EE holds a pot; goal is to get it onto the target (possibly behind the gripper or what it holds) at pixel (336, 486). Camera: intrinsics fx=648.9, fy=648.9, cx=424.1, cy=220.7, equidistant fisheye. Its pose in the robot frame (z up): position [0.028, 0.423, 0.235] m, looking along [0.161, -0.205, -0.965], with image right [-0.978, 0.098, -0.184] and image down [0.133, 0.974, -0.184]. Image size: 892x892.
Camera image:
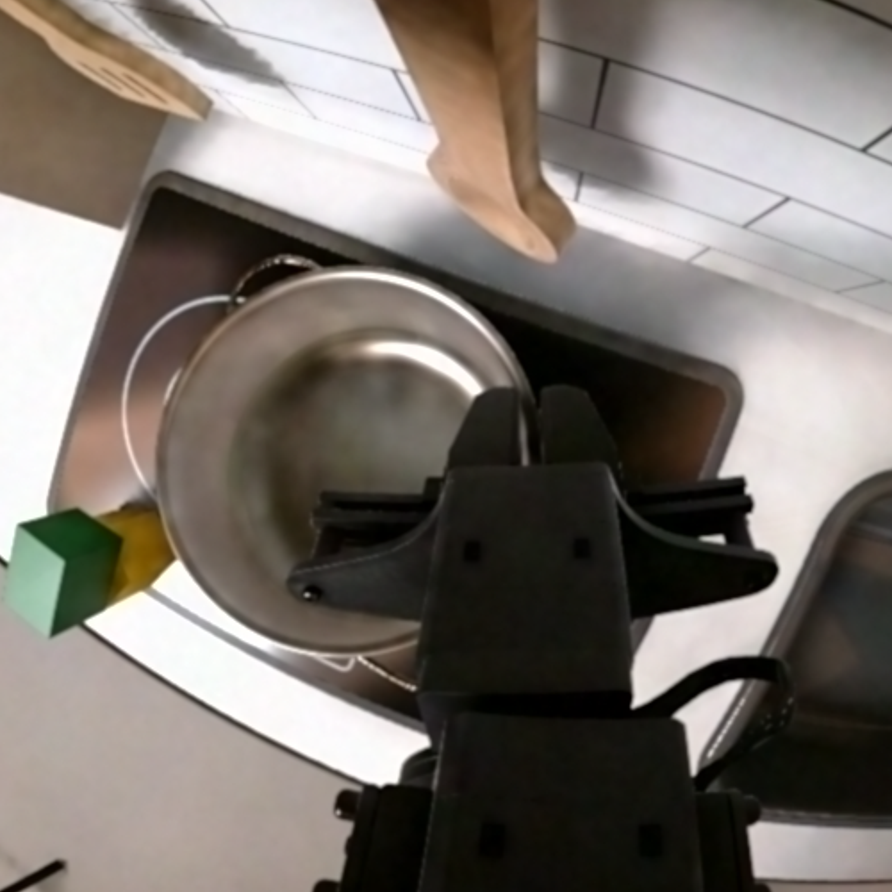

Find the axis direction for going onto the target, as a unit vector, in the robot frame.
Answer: [0.00, 0.00, -1.00]

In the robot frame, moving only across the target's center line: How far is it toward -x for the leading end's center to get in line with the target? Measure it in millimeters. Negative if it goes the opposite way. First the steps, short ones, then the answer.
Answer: Move to the right ≈ -21.0 mm, along [-0.99, 0.10, 0.00]
Move toward the bottom of the picture ≈ 9.9 mm, along [0.10, 0.99, 0.00]
x: -21.0 × -0.99 + 9.9 × 0.1 = 21.8 mm
So: -21.8

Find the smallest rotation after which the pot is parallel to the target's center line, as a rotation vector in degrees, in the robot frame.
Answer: [-18, 2, 0]

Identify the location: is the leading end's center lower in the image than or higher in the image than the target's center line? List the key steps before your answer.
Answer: Leading end at (375, 474), target at (336, 486)
Gap along the axis ≈ 18.3 mm
Pushed straight on, it lands at (387, 466)
Its miss has a component of 24.1 px toward the top of the picture
Scale that way ≈ 2.43 px/mm
Offset = 24.1 / 2.43 = 9.9 mm
So: higher

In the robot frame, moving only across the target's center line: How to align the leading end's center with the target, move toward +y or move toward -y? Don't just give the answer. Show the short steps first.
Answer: Move to the right ≈ -21.0 mm, along [-0.99, 0.10, 0.00]
Move toward the bottom of the picture ≈ 9.9 mm, along [0.10, 0.99, 0.00]
y: -21.0 × 0.1 + 9.9 × 0.99 = 7.7 mm
So: +y

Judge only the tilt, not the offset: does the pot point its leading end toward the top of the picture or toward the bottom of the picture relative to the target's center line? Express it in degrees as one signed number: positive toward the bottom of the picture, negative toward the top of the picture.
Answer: 18

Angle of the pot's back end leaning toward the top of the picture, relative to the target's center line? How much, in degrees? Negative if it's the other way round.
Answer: 18

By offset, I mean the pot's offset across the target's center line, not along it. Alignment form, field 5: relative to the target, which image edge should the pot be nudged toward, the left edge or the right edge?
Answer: Left edge

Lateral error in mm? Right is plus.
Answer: 21.0 mm
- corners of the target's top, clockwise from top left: (155, 182), (731, 390), (554, 767), (50, 517)
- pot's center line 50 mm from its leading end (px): (333, 454)
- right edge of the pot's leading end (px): (507, 478)
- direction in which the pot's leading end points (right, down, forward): [0.18, 0.48, 0.86]
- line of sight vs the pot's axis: 16 deg
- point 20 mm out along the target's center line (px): (319, 497)
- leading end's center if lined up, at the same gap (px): (321, 496)
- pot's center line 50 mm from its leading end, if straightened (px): (331, 506)
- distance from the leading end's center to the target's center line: 23.2 mm
